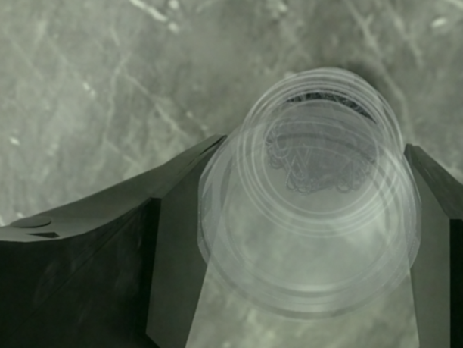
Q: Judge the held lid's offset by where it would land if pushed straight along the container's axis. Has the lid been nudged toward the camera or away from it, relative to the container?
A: Away from it
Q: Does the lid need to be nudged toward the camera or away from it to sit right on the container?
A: Toward it
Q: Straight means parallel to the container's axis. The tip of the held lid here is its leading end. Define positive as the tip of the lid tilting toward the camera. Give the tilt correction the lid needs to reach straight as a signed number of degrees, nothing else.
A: -4
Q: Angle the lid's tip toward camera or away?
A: away
